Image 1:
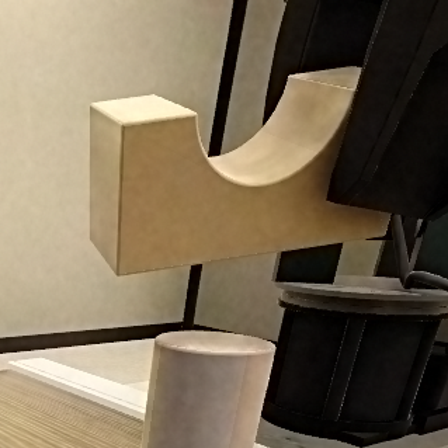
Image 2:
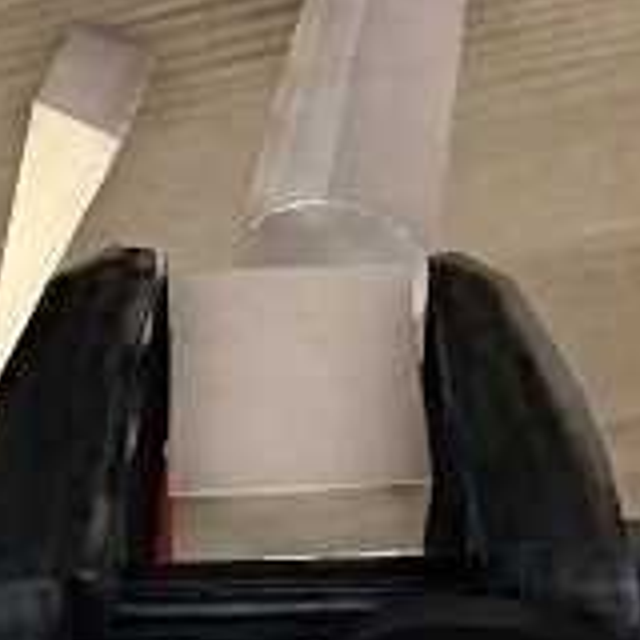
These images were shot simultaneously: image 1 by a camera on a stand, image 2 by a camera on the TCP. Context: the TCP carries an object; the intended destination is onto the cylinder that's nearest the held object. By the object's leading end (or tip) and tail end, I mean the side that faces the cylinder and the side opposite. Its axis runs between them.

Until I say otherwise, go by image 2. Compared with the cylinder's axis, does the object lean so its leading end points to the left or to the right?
Left

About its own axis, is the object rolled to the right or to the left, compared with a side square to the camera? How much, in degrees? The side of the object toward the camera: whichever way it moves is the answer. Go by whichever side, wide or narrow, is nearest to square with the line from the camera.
Right, 3°

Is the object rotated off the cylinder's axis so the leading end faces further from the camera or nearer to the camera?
Nearer

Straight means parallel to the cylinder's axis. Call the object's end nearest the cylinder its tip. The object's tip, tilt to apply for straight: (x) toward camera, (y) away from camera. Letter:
y
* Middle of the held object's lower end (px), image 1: (227, 237)
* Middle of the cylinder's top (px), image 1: (214, 339)
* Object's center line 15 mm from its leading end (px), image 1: (236, 167)
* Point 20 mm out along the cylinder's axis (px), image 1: (229, 253)
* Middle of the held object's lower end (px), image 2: (285, 401)
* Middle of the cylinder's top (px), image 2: (332, 278)
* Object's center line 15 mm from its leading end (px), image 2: (290, 506)
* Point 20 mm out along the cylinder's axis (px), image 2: (310, 384)
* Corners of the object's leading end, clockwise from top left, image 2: (170, 268), (408, 260), (376, 507), (183, 516)
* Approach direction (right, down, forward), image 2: [0.14, -0.55, 0.83]
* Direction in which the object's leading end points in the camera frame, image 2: [-0.08, -0.67, 0.73]
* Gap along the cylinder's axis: 23 mm
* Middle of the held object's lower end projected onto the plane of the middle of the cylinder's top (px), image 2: (313, 276)
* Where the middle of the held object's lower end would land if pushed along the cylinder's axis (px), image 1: (209, 337)

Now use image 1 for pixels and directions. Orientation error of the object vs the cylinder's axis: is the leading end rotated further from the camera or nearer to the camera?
Further

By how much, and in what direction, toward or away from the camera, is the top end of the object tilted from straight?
15° toward the camera
